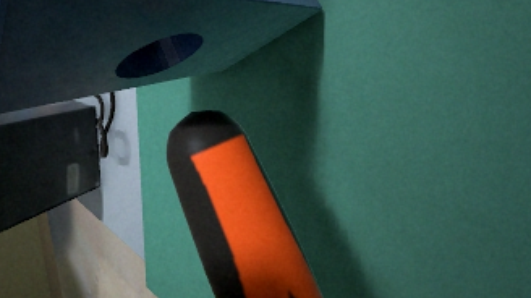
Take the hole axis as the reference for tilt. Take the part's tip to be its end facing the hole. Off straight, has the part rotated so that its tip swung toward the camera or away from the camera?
Away from the camera
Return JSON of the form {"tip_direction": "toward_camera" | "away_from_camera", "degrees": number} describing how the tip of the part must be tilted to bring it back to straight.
{"tip_direction": "toward_camera", "degrees": 3}
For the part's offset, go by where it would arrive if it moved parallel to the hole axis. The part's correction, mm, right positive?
-2.8 mm
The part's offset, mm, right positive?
2.8 mm
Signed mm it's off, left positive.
-2.8 mm
